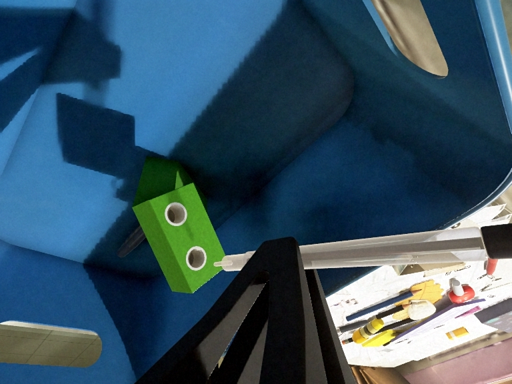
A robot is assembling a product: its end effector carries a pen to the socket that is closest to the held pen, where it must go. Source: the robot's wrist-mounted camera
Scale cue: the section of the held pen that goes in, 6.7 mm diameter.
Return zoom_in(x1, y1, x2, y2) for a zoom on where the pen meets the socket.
zoom_in(150, 220, 250, 320)
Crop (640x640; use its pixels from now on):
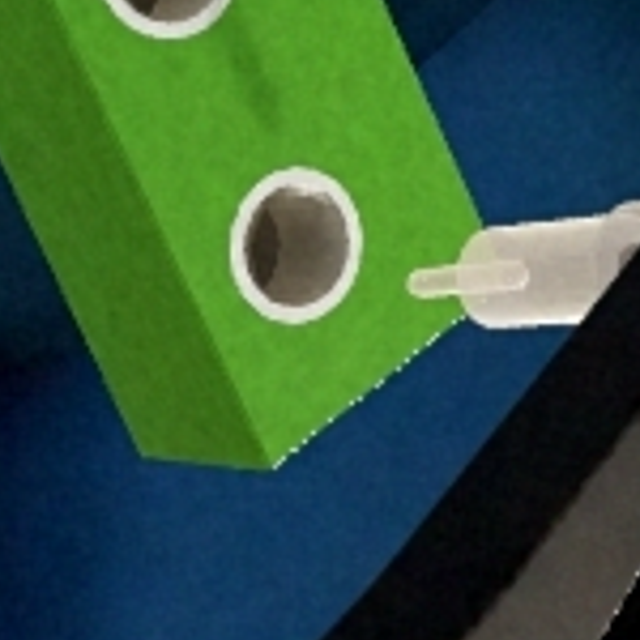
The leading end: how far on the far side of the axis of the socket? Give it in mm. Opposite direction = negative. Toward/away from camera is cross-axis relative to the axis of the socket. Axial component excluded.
5.0
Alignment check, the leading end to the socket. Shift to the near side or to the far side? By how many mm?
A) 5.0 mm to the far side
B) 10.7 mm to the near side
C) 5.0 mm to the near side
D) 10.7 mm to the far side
C
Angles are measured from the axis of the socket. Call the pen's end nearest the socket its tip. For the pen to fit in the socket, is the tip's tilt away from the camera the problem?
No
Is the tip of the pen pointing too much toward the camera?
Yes
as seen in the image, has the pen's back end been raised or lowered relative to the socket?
it's been raised.
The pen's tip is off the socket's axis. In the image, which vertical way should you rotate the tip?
Up
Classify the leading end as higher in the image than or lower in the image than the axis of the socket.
Lower
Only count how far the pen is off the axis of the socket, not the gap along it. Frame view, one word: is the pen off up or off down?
down
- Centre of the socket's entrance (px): x=297, y=244
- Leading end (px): x=412, y=283
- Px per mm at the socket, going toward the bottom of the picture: 13.6
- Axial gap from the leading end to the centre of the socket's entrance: 7.6 mm
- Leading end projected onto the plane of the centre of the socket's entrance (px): x=354, y=285
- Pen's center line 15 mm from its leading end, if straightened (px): x=541, y=279
